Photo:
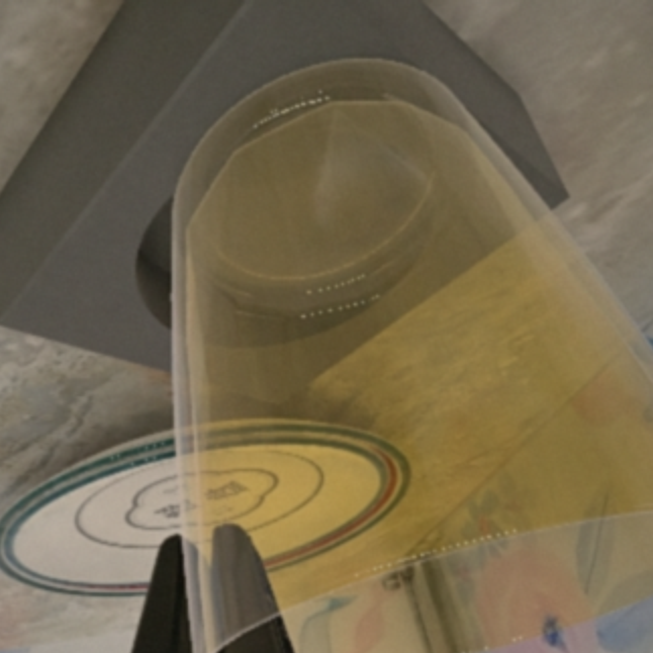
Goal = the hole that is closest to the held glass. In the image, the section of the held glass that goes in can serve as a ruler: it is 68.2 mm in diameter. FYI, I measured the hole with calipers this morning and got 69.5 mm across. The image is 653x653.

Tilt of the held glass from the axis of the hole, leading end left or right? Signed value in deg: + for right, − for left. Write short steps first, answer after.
Leading end at (318, 195)
50 mm back along its center line: (386, 399)
If it were straight, that would be at (384, 402)
The difference has a component of 2.6 px right
At about 5.72 px/mm, that's 2.6 / 5.72 = 0.5 mm
Its back end leans asin(0.5 / 50) = 1° that way, so its leading end points left
So: -1
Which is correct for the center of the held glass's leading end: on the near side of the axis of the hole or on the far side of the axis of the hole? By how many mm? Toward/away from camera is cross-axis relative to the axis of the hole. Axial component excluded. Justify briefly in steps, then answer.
Leading end at (318, 195), hole at (285, 259)
Gap along the axis ≈ 1.3 mm
Pushed straight in, it lands at (316, 190)
Its miss has a component of 53.8 px to the near side
Scale that way ≈ 3.07 px/mm
Offset = 53.8 / 3.07 = 17.5 mm
So: near side, 17.5 mm
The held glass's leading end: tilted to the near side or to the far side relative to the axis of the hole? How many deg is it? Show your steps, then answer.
Leading end at (318, 195)
50 mm back along its center line: (386, 399)
If it were straight, that would be at (384, 402)
The difference has a component of 2.7 px to the near side
At about 2.45 px/mm, that's 2.7 / 2.45 = 1.1 mm
Its back end leans asin(1.1 / 50) = 1° that way, so its leading end points to the far side
So: far side, 1 degree
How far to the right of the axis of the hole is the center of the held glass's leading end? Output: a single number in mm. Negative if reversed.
+10.8
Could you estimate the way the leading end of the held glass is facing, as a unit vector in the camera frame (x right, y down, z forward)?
[-0.20, -0.89, 0.41]
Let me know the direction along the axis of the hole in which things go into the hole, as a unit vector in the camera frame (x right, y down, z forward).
[-0.19, -0.90, 0.39]
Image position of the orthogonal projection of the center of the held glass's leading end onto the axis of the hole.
(286, 263)
